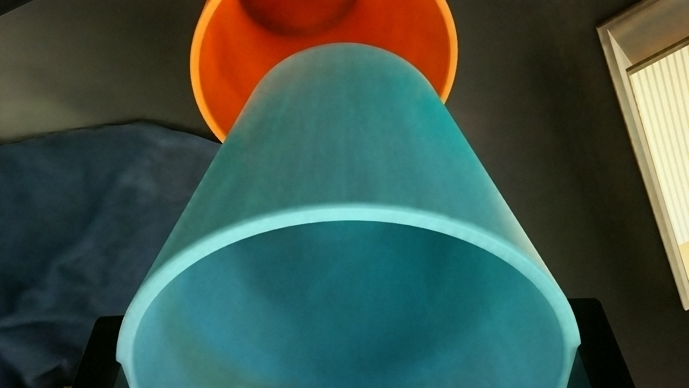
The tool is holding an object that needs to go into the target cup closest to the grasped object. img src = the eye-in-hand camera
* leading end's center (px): (344, 134)
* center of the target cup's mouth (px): (328, 74)
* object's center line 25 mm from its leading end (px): (344, 187)
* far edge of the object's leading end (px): (365, 211)
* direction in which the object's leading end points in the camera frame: [-0.01, -0.59, 0.81]
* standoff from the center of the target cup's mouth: 20.6 mm
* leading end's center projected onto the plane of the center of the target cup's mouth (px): (333, 96)
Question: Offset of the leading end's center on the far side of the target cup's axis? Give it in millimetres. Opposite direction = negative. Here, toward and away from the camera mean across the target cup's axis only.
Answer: 7.8
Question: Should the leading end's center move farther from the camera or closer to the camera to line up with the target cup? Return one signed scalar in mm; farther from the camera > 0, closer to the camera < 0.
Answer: -7.8
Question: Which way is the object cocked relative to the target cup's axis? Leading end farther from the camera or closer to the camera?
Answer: farther
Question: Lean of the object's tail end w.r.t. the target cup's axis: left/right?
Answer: left
